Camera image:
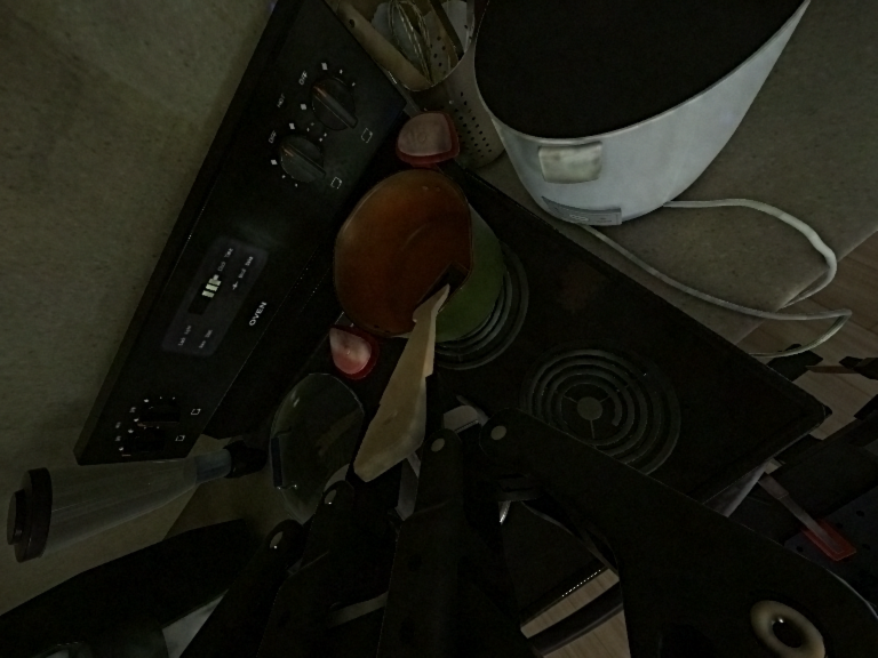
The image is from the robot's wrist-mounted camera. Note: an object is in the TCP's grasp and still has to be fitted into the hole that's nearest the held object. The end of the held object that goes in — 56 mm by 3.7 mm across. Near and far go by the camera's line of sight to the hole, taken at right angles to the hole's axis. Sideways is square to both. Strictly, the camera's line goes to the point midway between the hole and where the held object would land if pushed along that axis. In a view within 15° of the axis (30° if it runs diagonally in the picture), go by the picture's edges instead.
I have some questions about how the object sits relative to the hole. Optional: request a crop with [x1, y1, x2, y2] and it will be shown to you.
[340, 250, 520, 430]
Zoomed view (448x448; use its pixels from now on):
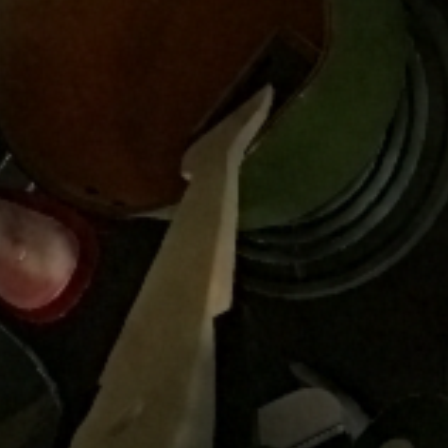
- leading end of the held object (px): (230, 116)
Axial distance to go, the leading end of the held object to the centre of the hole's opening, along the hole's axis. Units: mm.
Unclear from this far: probably 14 to 55 mm. A closer look would settle it.
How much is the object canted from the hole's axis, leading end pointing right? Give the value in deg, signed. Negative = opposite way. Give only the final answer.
-1
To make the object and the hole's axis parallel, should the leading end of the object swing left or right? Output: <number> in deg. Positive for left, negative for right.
-1
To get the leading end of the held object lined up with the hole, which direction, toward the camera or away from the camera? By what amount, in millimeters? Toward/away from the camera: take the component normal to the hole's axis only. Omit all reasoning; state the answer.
toward, 4.6 mm
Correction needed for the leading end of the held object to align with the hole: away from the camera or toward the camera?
toward
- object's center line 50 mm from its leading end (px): (225, 134)
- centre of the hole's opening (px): (239, 96)
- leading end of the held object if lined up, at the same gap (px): (234, 108)
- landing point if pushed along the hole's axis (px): (235, 103)
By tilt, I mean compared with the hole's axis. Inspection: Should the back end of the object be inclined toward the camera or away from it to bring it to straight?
The back end should be inclined 10° away from the camera.
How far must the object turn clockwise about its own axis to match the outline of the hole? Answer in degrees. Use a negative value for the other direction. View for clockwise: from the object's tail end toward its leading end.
-13
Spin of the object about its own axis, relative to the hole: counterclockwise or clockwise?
clockwise
